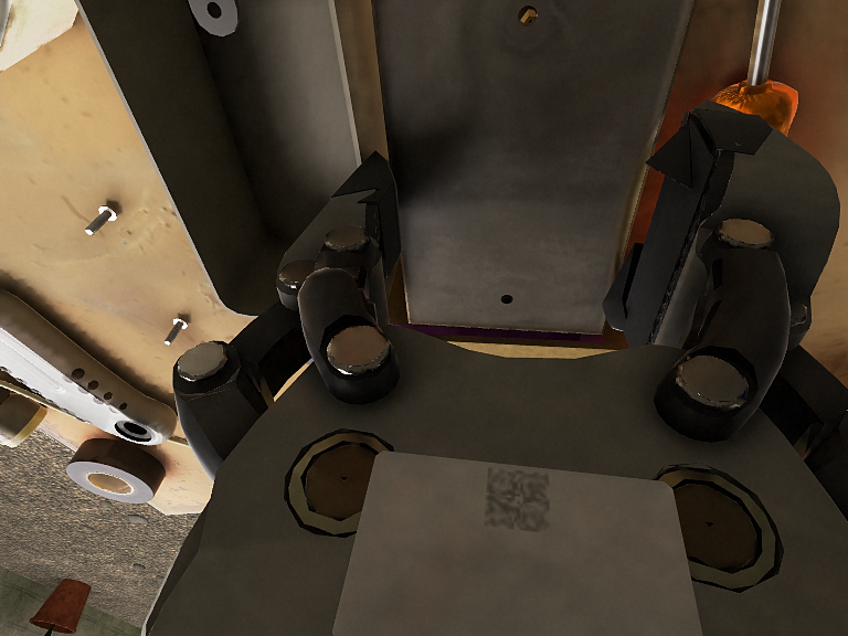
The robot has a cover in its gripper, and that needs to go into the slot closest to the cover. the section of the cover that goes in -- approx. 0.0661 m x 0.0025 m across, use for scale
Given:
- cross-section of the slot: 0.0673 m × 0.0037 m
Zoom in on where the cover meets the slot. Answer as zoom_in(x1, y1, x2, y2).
zoom_in(300, 0, 790, 490)
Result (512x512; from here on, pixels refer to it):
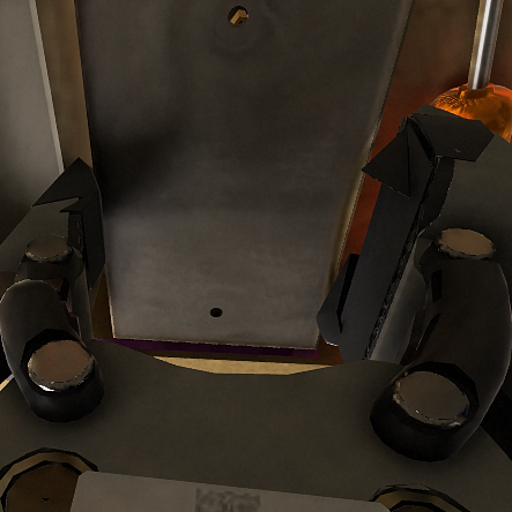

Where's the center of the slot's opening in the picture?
(188, 347)

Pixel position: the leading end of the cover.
(212, 342)

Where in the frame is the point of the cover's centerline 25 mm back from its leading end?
(217, 284)

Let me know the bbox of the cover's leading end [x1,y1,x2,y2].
[113, 333, 316, 351]

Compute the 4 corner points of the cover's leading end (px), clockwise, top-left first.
(114, 333), (315, 345), (316, 351), (113, 339)

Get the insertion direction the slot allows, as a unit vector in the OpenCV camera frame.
[0.06, 0.71, 0.70]

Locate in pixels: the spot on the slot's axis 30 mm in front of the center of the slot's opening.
(190, 275)

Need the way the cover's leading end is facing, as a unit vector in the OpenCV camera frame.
[0.05, 0.70, 0.71]

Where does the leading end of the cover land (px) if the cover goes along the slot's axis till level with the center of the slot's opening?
(212, 344)

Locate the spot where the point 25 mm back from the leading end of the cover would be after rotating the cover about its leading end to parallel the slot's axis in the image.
(216, 283)

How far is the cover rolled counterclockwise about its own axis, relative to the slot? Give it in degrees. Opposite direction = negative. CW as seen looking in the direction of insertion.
0

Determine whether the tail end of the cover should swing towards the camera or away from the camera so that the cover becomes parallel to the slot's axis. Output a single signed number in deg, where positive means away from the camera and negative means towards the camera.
1

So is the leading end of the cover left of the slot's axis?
No

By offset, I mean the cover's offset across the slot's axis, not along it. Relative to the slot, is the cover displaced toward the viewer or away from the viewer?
Away from the viewer

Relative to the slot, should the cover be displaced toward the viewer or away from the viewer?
Toward the viewer

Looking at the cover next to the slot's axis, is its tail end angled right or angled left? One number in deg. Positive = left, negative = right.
-1
